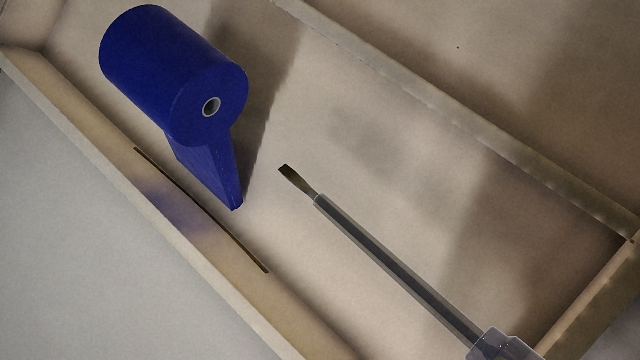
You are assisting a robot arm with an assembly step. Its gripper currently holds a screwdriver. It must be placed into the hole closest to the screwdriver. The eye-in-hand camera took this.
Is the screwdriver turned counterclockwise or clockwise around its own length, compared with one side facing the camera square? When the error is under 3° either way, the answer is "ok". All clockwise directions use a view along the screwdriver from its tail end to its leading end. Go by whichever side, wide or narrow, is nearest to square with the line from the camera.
Clockwise
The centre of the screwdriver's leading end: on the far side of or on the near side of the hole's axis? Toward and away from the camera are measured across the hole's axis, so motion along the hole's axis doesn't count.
Far side
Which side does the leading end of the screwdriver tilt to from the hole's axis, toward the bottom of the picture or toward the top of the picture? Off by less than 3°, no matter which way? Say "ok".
ok
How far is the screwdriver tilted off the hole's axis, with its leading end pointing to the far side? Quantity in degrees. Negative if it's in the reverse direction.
+2
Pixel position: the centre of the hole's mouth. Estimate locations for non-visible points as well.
(211, 107)
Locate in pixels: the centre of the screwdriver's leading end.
(281, 166)
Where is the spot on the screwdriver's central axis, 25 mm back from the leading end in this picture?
(346, 224)
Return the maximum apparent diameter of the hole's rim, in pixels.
19
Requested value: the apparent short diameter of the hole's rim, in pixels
12
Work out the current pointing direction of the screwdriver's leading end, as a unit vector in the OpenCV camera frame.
[-0.69, -0.60, 0.42]
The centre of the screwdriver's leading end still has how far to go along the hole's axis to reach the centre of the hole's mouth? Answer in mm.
25.2 mm
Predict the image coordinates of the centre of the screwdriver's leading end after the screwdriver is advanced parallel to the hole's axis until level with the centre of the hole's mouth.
(222, 116)
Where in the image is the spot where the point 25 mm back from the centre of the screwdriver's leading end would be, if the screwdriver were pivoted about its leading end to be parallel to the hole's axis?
(348, 223)
